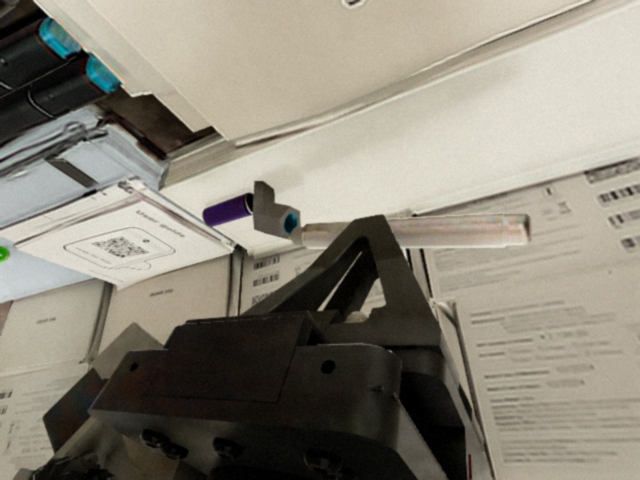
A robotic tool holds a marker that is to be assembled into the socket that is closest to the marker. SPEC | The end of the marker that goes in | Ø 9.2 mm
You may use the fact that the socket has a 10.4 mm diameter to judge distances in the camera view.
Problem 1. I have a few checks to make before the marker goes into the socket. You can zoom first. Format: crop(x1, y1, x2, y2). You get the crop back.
crop(260, 190, 360, 290)
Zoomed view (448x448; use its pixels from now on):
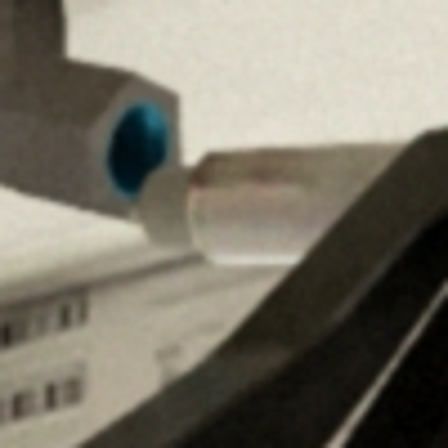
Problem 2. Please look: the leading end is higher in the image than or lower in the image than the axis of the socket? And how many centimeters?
Lower, 0.69 cm
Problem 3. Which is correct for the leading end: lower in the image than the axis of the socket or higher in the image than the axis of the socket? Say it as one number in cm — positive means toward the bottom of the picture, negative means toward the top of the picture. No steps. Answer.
+0.69
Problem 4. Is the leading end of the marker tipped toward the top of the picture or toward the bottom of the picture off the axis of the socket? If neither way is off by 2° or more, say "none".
Down
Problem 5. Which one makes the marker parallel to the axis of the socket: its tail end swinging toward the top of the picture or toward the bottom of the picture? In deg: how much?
Down, 12°
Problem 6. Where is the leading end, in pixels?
[128, 209]
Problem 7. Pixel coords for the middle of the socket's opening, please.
[138, 149]
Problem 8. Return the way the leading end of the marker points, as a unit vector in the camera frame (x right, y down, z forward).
[-0.82, 0.02, 0.57]
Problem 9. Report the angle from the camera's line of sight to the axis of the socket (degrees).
52°
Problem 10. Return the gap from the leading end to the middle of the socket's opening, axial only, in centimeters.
0.25 cm
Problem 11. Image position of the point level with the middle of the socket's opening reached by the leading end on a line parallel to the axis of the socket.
[112, 204]
